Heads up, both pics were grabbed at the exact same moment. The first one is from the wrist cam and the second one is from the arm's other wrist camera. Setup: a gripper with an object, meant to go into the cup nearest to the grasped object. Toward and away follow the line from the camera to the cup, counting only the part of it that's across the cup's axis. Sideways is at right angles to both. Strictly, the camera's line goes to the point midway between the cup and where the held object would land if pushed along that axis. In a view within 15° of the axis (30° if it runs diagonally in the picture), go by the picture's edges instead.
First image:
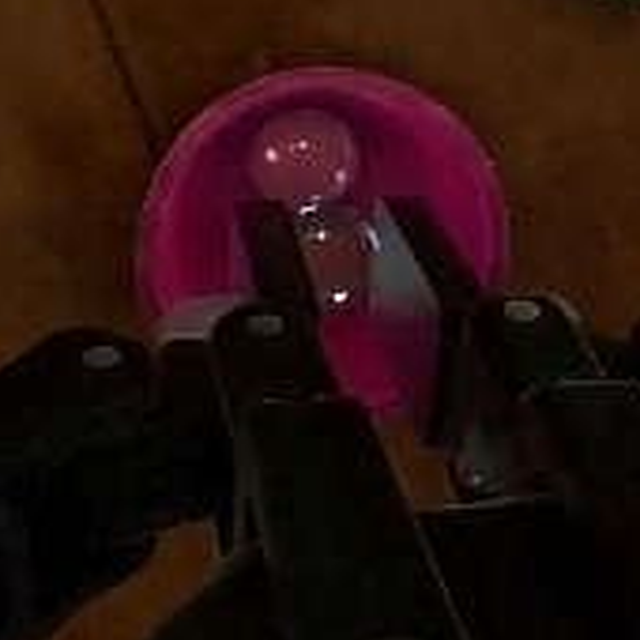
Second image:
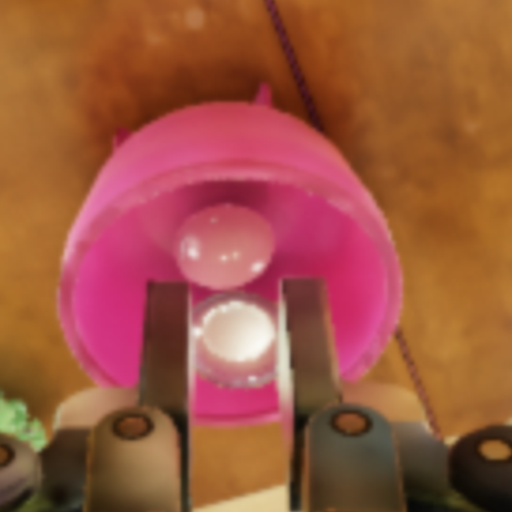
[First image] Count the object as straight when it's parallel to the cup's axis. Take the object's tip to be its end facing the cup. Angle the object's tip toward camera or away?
away
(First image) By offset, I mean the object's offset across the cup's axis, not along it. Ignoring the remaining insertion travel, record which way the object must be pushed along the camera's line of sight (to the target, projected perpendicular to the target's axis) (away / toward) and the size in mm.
Away, 3.1 mm
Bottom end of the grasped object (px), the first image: (322, 248)
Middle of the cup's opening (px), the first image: (327, 261)
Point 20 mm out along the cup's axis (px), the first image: (347, 304)
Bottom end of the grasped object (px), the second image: (238, 332)
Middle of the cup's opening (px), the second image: (230, 311)
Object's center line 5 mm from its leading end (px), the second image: (238, 347)
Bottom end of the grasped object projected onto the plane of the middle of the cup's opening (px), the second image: (237, 323)
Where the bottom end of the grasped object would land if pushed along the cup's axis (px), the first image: (320, 243)
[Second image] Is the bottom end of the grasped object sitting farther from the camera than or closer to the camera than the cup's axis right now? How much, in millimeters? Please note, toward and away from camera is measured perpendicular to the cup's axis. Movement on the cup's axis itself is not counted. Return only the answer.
Farther, 3.0 mm
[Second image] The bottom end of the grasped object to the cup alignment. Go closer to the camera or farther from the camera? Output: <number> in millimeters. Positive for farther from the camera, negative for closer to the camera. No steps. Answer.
-3.0
